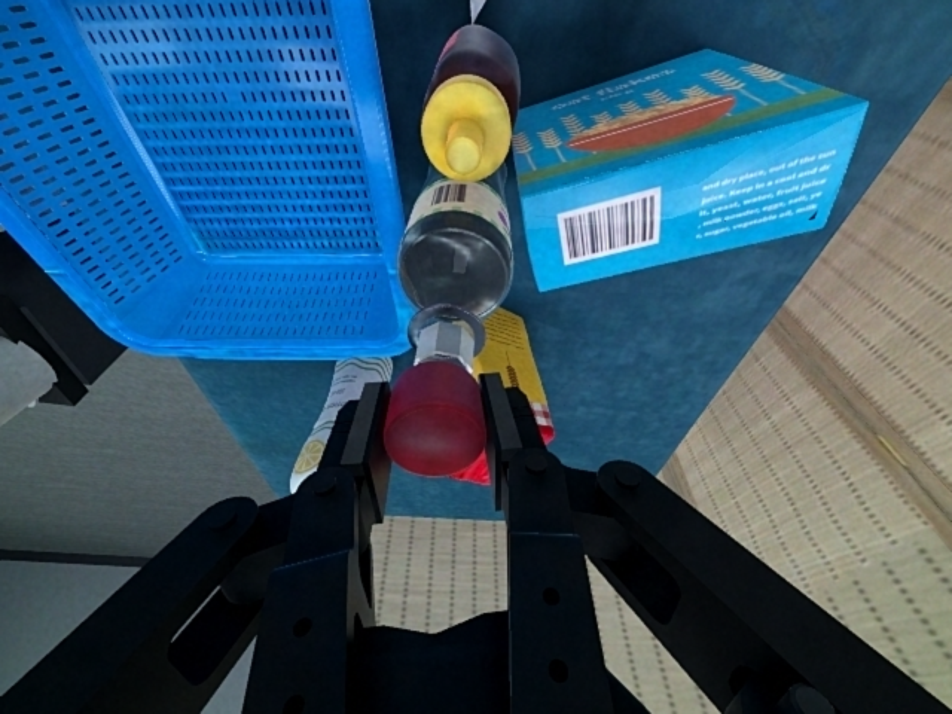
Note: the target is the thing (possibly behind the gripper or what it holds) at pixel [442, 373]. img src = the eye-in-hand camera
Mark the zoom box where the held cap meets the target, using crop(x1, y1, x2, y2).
crop(320, 250, 570, 500)
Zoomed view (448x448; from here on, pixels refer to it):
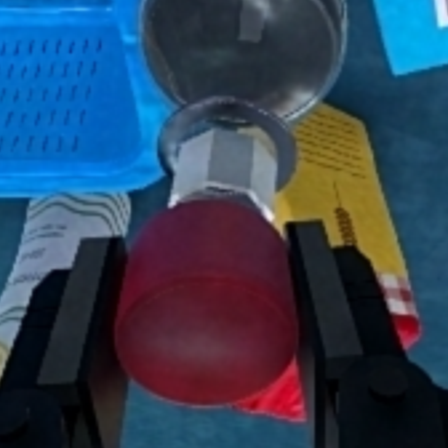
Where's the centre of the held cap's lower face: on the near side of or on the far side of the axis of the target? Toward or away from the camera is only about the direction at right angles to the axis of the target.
Near side
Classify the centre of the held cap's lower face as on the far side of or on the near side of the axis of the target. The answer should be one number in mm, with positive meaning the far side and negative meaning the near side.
-11.8
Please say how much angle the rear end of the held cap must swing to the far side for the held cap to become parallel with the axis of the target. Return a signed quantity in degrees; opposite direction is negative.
14
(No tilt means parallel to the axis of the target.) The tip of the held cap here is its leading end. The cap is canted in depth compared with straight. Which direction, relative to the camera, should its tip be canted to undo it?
Toward the camera
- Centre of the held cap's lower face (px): [209, 267]
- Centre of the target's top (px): [219, 220]
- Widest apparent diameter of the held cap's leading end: 161 px
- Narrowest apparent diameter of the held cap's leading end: 129 px
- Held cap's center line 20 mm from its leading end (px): [207, 343]
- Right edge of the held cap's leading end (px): [288, 273]
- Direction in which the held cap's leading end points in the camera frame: [-0.07, -0.51, 0.86]
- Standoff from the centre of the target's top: 22.7 mm
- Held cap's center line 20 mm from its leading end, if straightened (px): [196, 362]
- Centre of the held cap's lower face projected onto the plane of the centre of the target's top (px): [220, 182]
